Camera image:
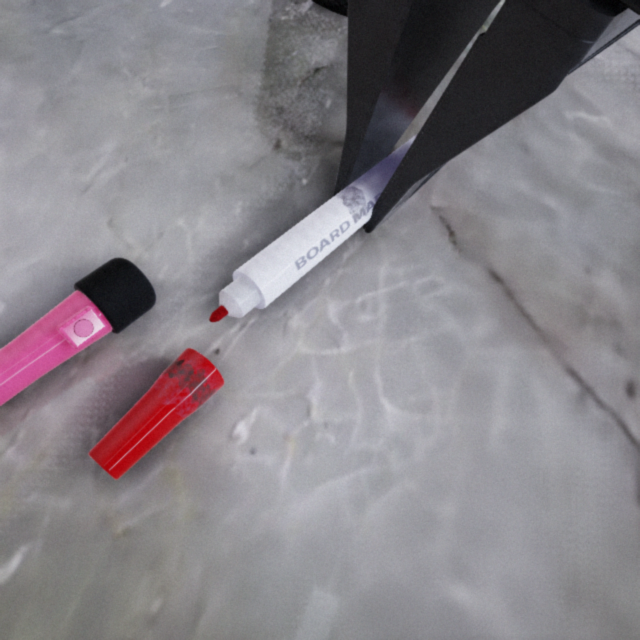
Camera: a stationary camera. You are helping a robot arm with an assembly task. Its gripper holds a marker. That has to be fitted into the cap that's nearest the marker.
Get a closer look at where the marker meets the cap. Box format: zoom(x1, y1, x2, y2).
zoom(110, 260, 320, 470)
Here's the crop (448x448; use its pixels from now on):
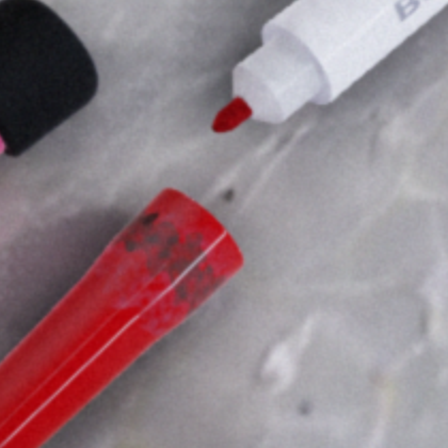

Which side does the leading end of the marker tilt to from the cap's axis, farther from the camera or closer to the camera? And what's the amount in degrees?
Farther, 2 degrees

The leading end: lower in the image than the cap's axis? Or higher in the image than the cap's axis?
Higher

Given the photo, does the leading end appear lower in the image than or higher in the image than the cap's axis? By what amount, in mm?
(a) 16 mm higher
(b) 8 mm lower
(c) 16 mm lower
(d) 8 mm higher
d

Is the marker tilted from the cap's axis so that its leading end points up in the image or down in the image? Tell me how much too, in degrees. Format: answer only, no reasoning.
Up, 4 degrees

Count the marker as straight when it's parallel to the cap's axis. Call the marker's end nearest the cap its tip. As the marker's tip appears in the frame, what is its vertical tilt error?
Tip tilted up
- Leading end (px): (212, 131)
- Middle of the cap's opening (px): (203, 227)
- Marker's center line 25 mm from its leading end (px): (346, 24)
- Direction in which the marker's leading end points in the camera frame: [-0.65, 0.60, -0.46]

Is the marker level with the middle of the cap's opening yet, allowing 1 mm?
No
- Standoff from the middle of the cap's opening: 10 mm
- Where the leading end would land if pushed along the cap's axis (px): (156, 182)
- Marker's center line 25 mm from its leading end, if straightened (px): (337, 18)
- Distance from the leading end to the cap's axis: 8 mm
